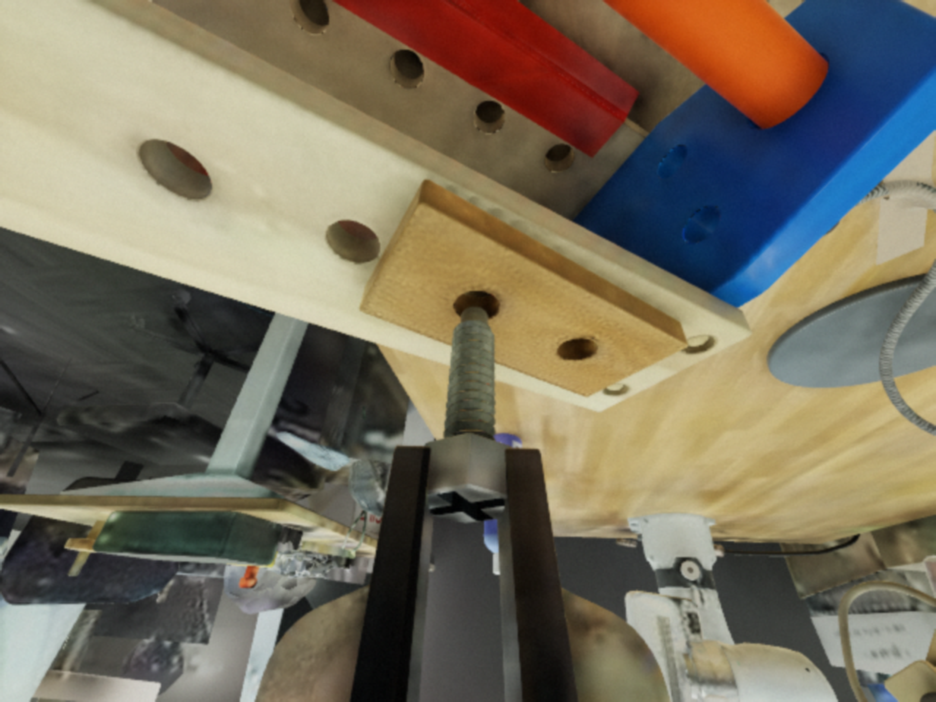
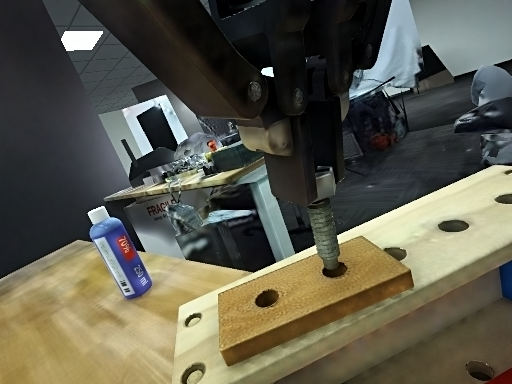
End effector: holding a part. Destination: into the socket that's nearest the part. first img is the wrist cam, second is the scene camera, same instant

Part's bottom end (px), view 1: (474, 315)
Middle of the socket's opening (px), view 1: (477, 307)
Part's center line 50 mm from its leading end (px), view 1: (466, 500)
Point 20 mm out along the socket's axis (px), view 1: (474, 369)
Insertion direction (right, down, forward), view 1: [0.05, -0.83, 0.56]
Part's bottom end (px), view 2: (331, 265)
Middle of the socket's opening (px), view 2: (334, 269)
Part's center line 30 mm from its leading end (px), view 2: (320, 213)
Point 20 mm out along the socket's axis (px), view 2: (323, 234)
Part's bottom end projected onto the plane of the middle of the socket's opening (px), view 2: (332, 267)
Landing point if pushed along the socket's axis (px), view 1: (474, 311)

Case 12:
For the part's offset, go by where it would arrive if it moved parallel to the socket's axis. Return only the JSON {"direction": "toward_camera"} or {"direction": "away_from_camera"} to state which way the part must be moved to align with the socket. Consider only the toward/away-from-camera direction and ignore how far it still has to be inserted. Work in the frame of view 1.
{"direction": "toward_camera"}

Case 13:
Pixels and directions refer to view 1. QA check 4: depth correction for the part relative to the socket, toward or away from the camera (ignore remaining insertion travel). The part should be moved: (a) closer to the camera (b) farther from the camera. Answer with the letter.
a

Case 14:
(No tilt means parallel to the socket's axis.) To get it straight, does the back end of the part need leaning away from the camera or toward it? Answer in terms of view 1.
Away from the camera

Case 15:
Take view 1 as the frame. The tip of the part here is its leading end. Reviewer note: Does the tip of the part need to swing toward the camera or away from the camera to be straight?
The tip needs to swing 7° toward the camera.
